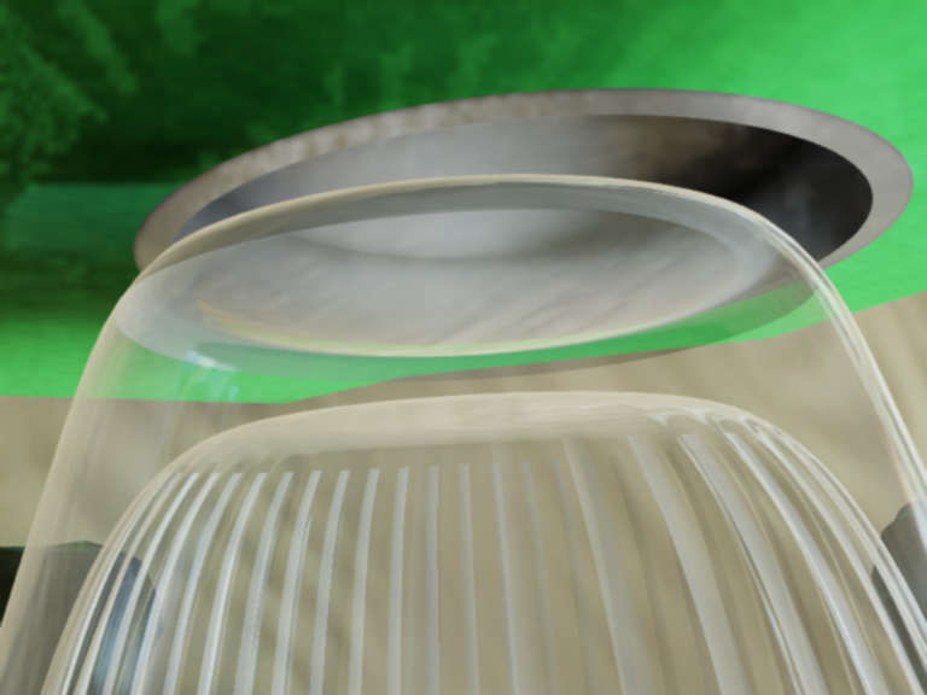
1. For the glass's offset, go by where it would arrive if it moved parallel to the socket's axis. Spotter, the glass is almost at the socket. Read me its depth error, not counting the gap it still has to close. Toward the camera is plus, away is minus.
+8.2 mm
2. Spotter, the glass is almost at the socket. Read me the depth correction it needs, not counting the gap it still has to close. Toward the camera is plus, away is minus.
-8.2 mm
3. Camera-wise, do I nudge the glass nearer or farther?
farther
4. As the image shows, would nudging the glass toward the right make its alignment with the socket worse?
No
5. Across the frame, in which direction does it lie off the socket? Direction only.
left
